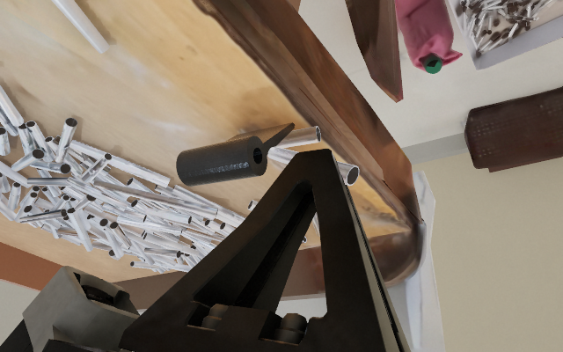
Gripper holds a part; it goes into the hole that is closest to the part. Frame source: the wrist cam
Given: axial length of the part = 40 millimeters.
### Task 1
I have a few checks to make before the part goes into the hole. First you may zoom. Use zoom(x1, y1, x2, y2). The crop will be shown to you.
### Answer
zoom(210, 90, 310, 190)
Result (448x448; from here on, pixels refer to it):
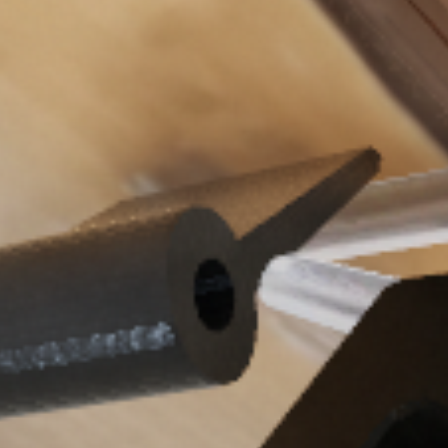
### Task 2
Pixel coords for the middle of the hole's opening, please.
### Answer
(214, 294)
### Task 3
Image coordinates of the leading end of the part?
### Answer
(282, 280)
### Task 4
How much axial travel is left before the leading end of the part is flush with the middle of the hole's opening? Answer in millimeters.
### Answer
8 mm
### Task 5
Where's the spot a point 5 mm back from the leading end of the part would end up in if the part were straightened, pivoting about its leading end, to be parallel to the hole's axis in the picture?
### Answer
(329, 272)
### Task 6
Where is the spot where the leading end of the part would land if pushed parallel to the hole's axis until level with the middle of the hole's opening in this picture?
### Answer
(211, 293)
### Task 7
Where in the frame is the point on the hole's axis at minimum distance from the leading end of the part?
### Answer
(284, 282)
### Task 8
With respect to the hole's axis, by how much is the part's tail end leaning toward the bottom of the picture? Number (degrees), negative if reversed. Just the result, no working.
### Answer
18.7
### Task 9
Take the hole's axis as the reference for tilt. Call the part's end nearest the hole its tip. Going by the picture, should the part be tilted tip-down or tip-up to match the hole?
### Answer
tip-down
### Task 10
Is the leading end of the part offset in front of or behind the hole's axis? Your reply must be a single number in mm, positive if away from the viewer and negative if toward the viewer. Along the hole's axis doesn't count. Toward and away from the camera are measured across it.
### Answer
-1
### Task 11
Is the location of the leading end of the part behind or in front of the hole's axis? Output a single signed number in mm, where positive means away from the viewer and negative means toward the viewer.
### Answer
-1
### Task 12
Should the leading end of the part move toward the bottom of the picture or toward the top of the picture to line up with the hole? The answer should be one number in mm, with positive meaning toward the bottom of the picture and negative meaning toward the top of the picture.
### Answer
0
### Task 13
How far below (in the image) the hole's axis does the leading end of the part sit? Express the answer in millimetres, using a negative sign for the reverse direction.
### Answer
0
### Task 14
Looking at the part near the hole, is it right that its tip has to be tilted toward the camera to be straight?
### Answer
Yes
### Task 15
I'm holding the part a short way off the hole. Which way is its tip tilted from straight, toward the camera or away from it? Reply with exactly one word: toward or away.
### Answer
away
